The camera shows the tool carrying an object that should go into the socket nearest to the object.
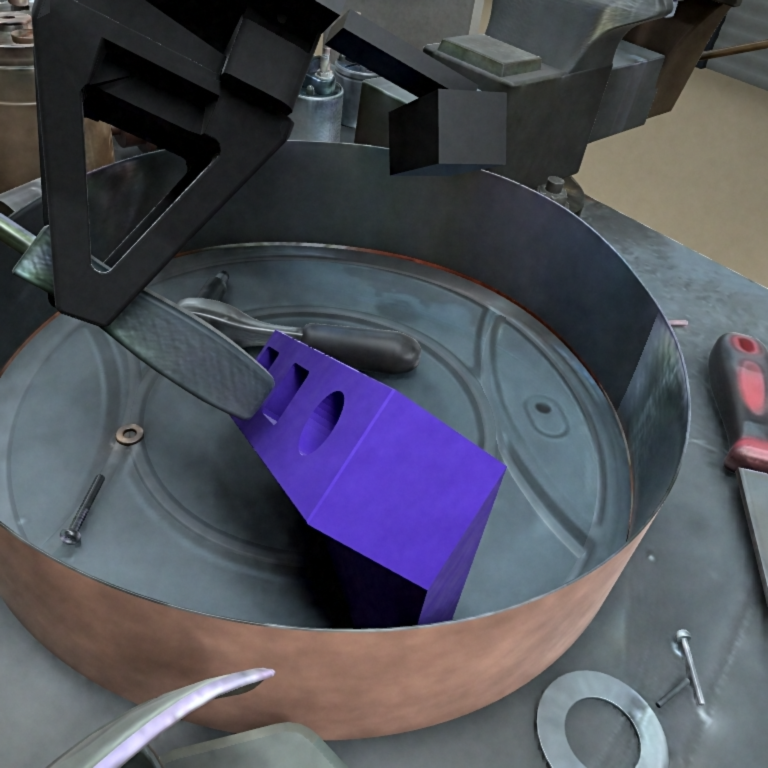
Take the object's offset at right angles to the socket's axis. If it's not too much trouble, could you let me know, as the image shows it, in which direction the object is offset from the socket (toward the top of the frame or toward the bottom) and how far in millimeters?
Toward the bottom of the frame, 5.9 mm

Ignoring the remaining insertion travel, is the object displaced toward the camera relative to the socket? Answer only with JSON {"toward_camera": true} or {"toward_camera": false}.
{"toward_camera": true}

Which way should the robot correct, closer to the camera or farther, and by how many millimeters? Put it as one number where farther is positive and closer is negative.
+3.6 mm

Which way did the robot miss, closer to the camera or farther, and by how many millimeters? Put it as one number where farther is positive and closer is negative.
-3.6 mm

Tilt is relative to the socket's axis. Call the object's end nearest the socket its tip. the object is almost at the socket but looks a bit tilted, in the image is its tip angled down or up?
its tip is angled down.
